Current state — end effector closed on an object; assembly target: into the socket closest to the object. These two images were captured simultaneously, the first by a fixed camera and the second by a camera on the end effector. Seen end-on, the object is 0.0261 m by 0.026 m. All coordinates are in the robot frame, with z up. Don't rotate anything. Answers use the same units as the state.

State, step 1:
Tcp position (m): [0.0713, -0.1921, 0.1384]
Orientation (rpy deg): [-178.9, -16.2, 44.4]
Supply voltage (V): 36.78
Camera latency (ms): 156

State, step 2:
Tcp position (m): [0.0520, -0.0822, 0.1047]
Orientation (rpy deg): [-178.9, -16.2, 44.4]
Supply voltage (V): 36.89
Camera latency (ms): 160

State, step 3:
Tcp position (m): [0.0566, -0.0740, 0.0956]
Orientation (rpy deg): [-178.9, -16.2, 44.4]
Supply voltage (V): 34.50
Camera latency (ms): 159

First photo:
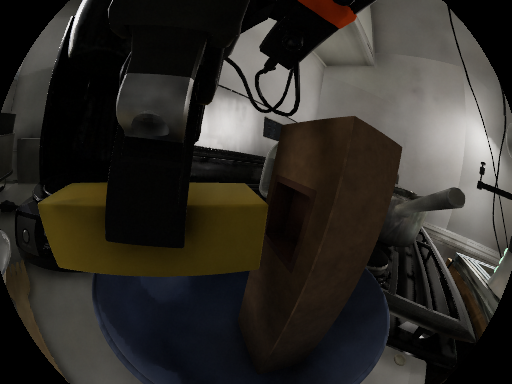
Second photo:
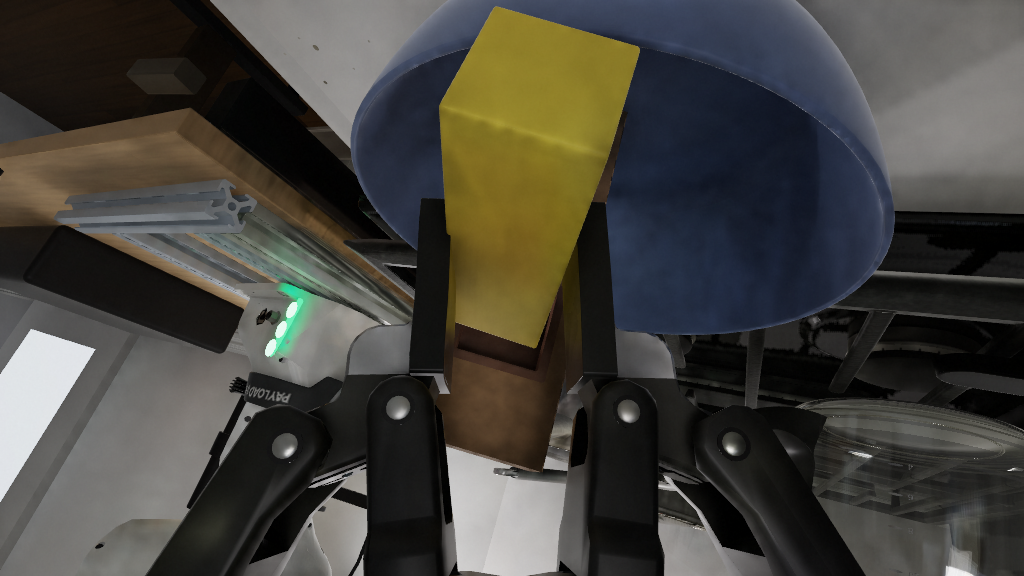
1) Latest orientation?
[-178.9, -16.2, 44.4]
